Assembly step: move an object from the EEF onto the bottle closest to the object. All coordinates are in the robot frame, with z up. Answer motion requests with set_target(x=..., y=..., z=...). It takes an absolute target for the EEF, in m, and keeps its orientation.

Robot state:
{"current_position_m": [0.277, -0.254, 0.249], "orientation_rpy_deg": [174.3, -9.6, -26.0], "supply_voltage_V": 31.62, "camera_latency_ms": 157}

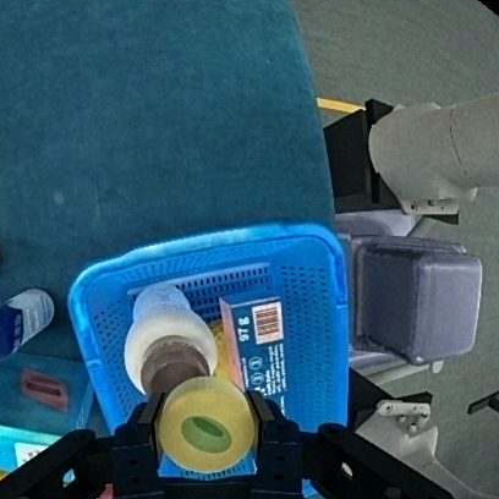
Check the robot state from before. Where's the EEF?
[0.277, -0.254, 0.249]
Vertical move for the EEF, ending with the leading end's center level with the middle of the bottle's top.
set_target(x=0.277, y=-0.254, z=0.217)
